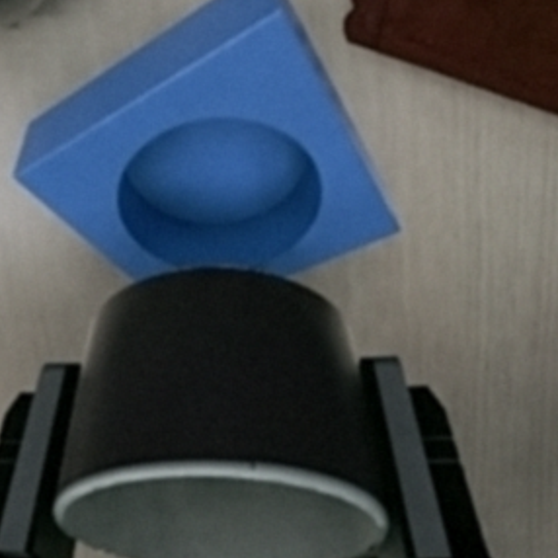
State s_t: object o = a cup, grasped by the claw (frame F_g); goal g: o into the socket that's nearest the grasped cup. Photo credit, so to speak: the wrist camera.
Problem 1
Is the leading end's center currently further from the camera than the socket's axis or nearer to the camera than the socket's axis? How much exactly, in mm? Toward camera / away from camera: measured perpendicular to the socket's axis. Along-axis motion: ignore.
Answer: 9.2 mm nearer

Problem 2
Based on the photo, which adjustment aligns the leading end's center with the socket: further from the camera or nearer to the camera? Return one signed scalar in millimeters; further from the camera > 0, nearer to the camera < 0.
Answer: 9.2

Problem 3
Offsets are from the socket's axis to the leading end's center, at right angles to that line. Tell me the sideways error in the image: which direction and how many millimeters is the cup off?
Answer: Left, 2.1 mm

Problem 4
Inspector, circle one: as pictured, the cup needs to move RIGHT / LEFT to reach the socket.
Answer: Right

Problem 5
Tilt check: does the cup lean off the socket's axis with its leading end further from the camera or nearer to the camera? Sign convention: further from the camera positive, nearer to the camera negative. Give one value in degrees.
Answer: 0
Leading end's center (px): (219, 342)
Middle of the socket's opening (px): (219, 205)
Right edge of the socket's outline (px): (322, 198)
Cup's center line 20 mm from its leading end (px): (217, 426)
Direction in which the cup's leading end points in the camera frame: [0.05, -0.76, 0.65]
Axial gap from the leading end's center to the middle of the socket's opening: 55.3 mm
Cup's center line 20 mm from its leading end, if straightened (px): (223, 425)
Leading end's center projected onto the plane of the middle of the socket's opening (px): (210, 182)
